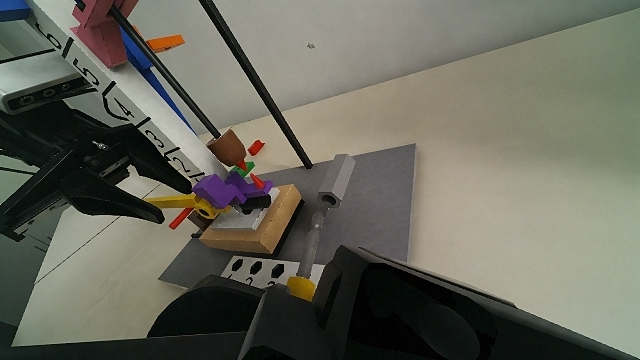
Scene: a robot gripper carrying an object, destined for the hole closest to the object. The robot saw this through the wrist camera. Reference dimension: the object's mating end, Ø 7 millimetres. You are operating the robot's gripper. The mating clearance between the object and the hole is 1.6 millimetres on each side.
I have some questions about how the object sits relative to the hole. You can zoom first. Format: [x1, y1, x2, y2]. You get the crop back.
[270, 170, 370, 270]
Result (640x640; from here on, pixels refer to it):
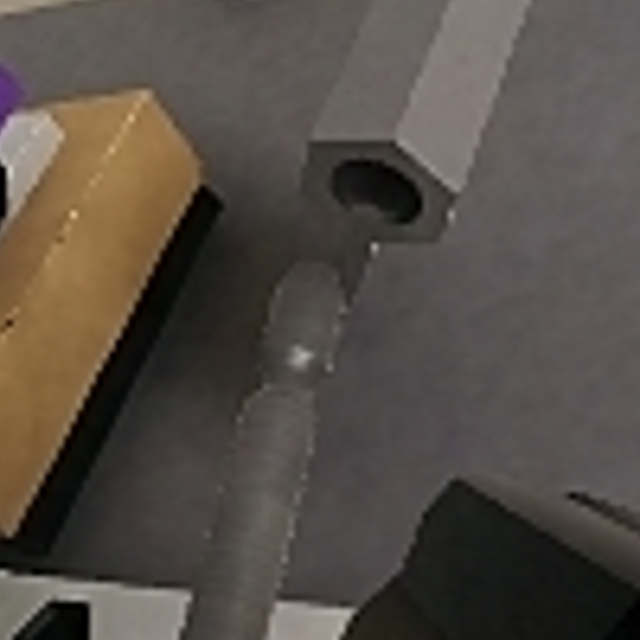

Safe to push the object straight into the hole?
No. Tilt the object's back end 7 degrees left and 4 degrees away from the camera, pivoting on its leading end. Move the object 2.4 mm right and 3.2 mm towards the camera. Then push it straight in.
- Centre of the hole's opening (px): [375, 193]
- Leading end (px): [316, 271]
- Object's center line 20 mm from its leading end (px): [272, 443]
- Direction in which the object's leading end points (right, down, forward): [0.20, -0.68, 0.70]
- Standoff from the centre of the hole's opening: 9.7 mm
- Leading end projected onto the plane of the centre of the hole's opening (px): [347, 200]
